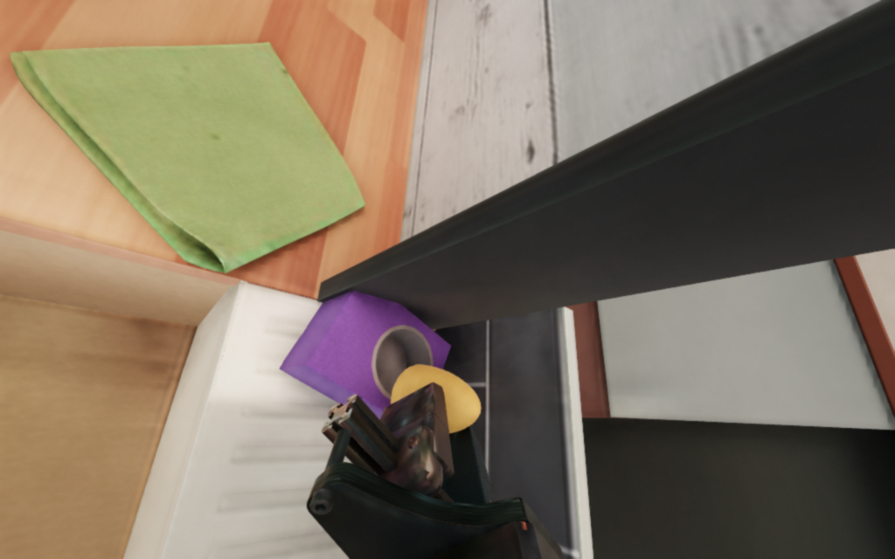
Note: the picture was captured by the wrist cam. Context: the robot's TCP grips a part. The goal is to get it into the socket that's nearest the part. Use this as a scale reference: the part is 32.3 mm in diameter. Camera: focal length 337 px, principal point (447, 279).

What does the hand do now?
Tilt the part's rear end 6 deg up in the image and 2 deg farther from the camera, pivoting on its leading end. Shift the part 17 mm up in the image and 6 mm closer to the camera. Then push it straight in.
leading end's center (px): (417, 396)
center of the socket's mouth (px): (404, 362)
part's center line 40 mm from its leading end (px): (473, 408)
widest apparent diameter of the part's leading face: 67 px
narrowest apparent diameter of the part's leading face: 50 px
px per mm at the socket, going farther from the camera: 1.5
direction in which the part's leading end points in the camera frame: [-0.66, 0.13, 0.74]
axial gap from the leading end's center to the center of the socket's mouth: 3 mm
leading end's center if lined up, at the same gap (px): (408, 362)
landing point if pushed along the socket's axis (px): (413, 396)
